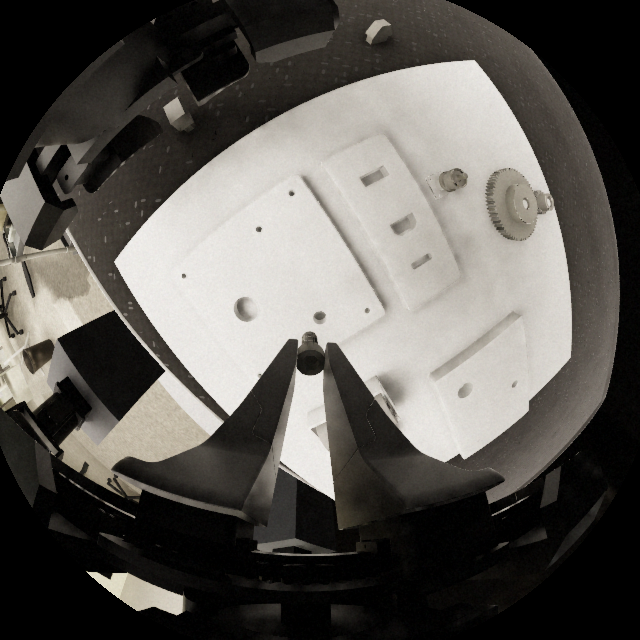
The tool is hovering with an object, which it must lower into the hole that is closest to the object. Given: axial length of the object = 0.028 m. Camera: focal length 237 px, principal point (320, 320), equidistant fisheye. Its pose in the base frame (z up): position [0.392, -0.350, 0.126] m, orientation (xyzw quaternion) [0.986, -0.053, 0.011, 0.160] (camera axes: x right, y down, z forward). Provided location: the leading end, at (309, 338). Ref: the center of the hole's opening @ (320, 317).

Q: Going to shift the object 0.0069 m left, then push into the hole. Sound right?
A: Not yet. That move goes the wrong way. Shift the object 0.0069 m right. Then guide it straight in.
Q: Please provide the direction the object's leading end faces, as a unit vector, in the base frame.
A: [-0.02, -0.01, -1.00]
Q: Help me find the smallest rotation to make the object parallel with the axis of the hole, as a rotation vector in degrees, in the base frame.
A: [1, -1, 0]
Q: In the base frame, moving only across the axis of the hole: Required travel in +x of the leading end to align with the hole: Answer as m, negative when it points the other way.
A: 0.0069
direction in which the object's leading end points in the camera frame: [-0.06, -0.30, 0.95]
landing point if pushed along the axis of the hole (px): (309, 318)
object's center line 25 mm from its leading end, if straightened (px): (309, 360)
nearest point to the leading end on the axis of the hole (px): (322, 337)
